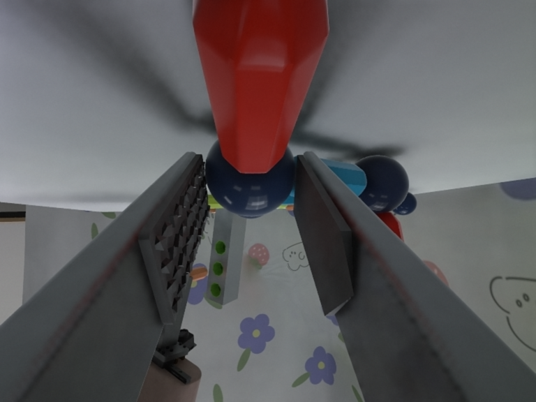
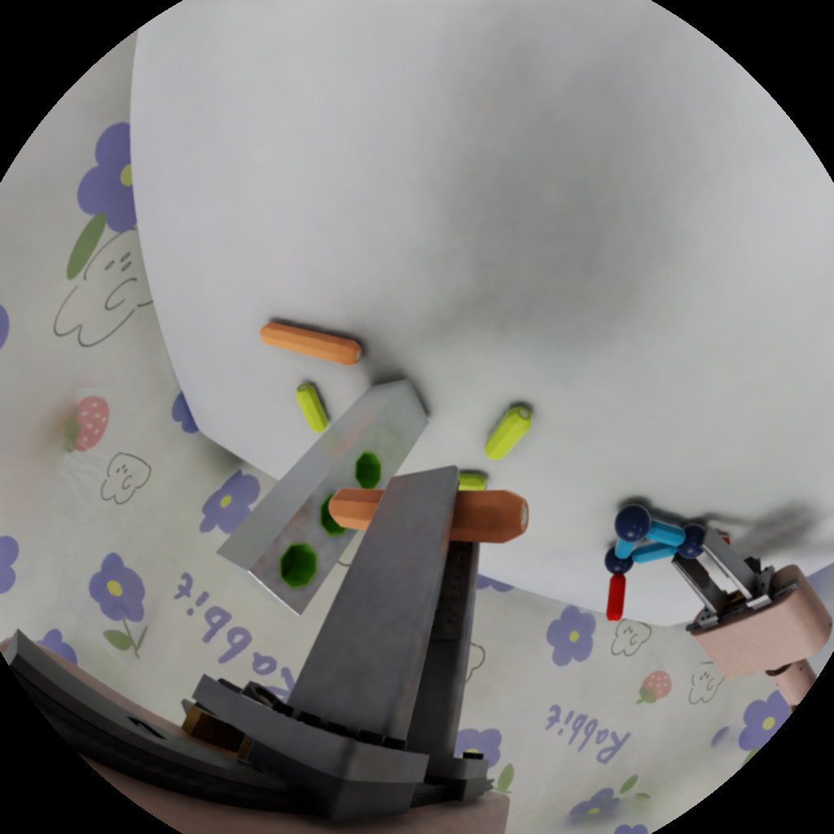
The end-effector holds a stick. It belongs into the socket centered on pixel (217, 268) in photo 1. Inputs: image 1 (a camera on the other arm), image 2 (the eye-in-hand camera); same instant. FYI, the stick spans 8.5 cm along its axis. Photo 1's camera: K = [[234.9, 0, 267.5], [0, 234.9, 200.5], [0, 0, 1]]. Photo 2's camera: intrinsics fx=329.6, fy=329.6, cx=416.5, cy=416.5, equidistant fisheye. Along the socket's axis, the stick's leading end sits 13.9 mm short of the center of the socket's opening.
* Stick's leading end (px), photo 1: (205, 271)
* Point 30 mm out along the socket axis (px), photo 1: (203, 272)
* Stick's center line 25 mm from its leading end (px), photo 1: (192, 274)
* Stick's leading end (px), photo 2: (337, 506)
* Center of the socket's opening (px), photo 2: (336, 514)
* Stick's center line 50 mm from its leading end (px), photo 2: (431, 513)
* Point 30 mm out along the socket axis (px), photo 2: (381, 520)
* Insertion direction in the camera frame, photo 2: [-0.83, 0.10, 0.54]
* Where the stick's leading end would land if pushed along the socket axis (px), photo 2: (318, 504)
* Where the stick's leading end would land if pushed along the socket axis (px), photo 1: (211, 269)
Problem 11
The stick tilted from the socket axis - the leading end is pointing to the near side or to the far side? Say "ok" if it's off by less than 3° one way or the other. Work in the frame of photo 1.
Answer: ok
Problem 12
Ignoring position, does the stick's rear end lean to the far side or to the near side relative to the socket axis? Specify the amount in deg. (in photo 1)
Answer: 0°
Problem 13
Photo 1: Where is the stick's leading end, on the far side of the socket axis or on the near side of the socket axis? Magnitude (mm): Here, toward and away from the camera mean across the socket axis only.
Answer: Far side, 13.6 mm
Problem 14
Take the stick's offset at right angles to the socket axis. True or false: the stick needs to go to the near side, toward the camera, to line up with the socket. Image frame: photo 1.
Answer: True
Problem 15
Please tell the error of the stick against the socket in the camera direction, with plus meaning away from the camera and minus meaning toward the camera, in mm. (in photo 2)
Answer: -13.0 mm
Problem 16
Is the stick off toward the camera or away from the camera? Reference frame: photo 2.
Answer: toward the camera
